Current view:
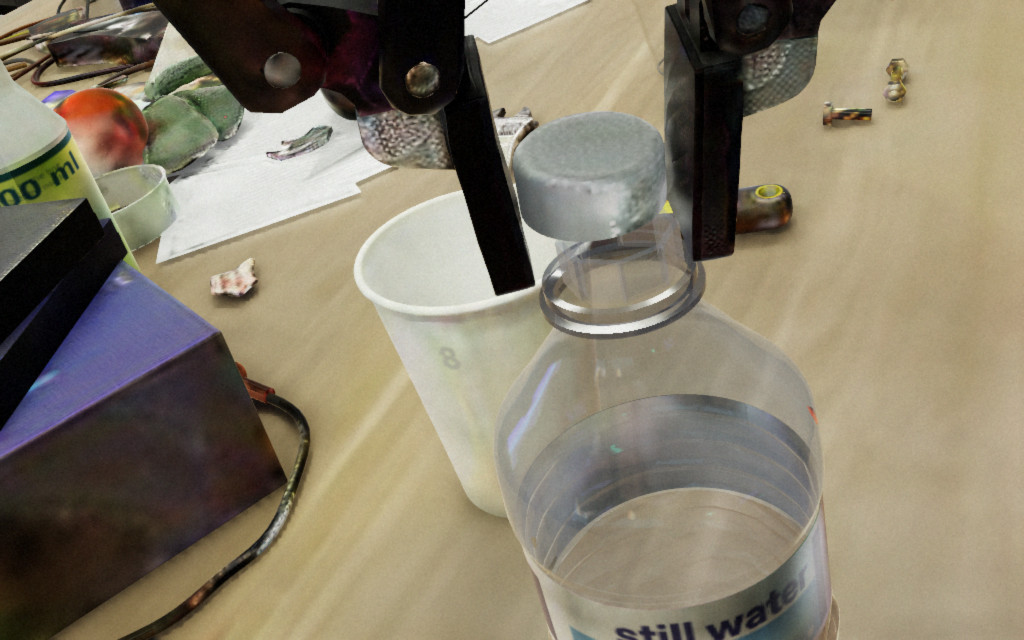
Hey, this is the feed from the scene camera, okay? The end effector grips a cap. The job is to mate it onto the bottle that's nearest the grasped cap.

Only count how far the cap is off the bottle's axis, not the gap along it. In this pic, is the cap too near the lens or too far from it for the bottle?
Too far
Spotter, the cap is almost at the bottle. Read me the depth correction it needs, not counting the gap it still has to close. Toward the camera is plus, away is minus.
+5.9 mm
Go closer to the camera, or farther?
Closer.
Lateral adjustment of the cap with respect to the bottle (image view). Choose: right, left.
Right
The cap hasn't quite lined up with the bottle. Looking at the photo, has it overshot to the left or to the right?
It has overshot to the left.
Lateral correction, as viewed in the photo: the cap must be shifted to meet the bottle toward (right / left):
Right
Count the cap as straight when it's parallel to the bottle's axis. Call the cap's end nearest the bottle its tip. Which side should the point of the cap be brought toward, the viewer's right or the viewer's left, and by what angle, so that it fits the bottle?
The viewer's right, 2°
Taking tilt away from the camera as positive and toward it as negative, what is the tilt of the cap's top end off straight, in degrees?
-4°
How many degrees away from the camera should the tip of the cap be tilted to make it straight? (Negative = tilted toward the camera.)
-4°
